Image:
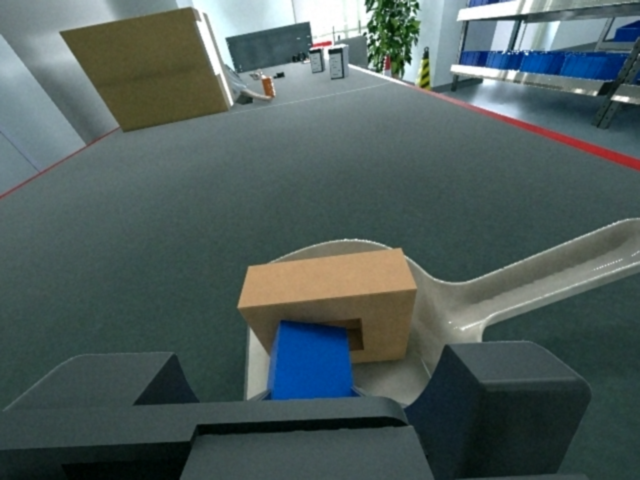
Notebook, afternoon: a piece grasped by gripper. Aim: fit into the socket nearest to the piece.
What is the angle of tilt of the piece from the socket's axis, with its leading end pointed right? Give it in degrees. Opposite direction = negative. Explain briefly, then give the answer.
Leading end at (306, 339)
30 mm back along its center line: (306, 386)
If it were straight, that would be at (305, 386)
The difference has a component of 0.6 px right
At about 1.63 px/mm, that's 0.6 / 1.63 = 0.4 mm
Its rear end leans asin(0.4 / 30) = 1° that way, so its leading end points left
=> -1

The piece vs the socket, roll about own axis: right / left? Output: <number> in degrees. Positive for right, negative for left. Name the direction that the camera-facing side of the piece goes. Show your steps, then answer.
Across its leading end, its midline runs from (275, 336) to (336, 342)
Matched to the socket, that would run from (276, 343) to (337, 336)
So it's rolled about 24° right
=> 24

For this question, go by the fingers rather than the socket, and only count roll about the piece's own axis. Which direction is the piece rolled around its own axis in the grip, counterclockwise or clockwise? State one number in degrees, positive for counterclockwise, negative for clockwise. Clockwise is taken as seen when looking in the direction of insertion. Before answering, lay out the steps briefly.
Across its leading end, its midline runs from (275, 336) to (336, 342)
Square in the fingers, that would run from (275, 340) to (337, 339)
So it's rolled about 14° clockwise
=> -14

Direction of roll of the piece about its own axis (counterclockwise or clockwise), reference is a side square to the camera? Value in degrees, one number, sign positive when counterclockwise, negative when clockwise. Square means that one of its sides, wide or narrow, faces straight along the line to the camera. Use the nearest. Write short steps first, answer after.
Across its leading end, its midline runs from (275, 336) to (336, 342)
Square to the camera, that would run from (275, 340) to (337, 339)
So it's rolled about 13° clockwise
=> -13
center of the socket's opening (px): (331, 338)
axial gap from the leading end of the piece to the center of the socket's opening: 0.8 mm
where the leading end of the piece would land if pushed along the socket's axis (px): (306, 338)
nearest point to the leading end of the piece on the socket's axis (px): (331, 339)
